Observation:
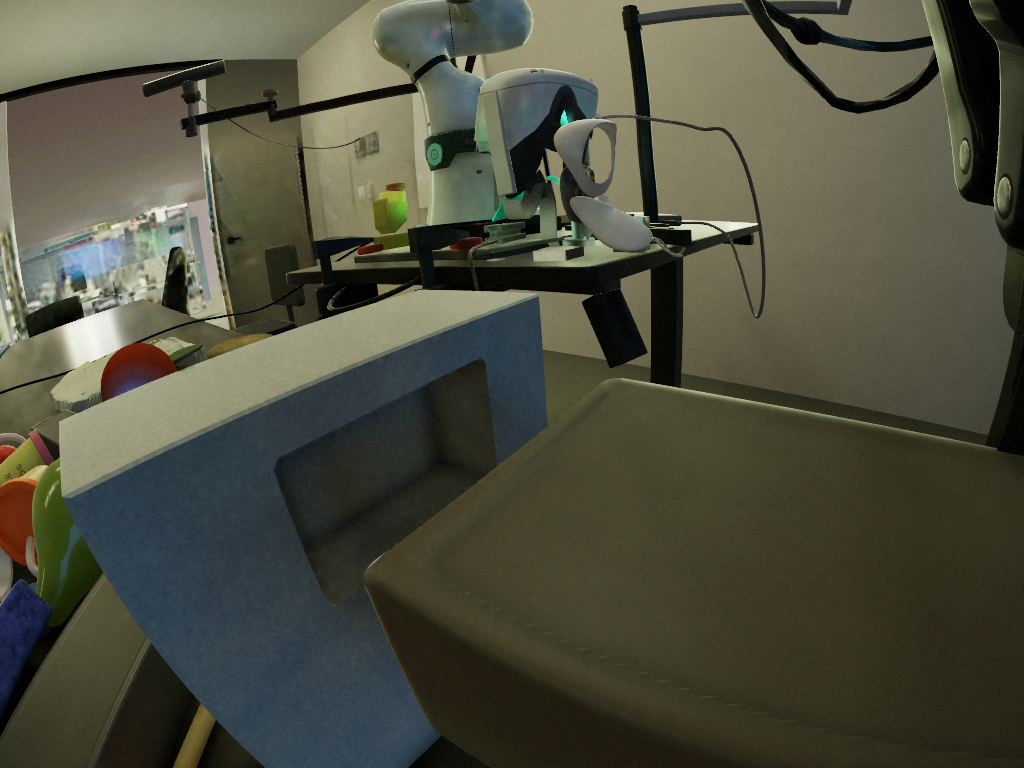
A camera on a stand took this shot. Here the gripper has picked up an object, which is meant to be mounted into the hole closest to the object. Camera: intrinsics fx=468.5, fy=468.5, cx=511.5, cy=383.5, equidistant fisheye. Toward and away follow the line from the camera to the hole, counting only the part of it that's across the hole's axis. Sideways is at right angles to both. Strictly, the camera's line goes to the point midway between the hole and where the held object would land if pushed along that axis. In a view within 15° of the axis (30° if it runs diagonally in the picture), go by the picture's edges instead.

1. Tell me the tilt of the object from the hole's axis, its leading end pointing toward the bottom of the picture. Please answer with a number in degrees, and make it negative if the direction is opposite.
-1

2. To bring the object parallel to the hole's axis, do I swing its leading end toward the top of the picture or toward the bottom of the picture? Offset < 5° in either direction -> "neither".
neither

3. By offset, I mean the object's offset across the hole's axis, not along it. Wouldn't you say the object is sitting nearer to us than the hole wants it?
Yes

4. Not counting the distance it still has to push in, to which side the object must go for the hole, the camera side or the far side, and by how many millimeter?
To the far side, 9.6 mm.

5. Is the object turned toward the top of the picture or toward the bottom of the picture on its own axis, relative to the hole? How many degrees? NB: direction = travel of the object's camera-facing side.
1° down

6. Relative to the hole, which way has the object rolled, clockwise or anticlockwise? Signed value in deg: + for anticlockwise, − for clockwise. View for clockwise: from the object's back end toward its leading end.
+1

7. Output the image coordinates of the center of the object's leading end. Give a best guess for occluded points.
(523, 538)

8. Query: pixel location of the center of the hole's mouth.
(410, 475)

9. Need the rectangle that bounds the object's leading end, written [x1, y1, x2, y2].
[349, 372, 605, 721]

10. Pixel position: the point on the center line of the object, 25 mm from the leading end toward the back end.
(718, 607)

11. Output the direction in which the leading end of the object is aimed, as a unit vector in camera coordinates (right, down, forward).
[-0.80, -0.16, 0.57]

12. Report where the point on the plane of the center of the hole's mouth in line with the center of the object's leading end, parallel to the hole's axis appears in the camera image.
(368, 473)

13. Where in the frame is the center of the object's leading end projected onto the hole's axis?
(560, 531)

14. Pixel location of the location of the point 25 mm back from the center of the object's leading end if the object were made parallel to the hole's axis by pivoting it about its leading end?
(719, 603)
